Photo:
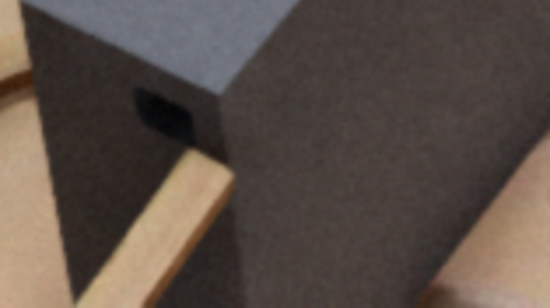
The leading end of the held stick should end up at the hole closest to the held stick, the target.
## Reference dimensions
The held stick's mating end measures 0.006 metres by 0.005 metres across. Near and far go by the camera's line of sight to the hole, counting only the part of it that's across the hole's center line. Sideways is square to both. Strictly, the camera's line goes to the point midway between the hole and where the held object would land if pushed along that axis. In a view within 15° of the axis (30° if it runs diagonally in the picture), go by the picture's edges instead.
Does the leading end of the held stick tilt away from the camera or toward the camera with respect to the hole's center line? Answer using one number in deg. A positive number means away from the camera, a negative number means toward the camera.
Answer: -11.0
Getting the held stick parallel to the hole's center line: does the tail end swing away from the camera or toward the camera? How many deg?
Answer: 11.0° toward
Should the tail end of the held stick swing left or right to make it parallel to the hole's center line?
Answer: Left
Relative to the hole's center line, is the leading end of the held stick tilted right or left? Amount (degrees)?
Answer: 4.6° left
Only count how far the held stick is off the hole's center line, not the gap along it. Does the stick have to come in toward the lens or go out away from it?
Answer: out
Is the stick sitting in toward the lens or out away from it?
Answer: in
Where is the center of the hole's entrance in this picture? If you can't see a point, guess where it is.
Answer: (164, 116)
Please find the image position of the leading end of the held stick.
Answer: (212, 168)
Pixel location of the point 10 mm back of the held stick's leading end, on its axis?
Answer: (150, 256)
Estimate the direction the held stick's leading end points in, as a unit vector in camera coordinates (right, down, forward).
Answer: [0.56, -0.74, 0.37]
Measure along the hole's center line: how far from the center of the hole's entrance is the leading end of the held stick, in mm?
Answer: 2.3 mm
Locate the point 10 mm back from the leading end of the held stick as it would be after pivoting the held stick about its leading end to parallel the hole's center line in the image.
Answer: (148, 245)
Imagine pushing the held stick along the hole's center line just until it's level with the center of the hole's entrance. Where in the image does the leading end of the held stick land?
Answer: (226, 151)
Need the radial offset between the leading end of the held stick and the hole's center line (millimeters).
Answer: 6.8
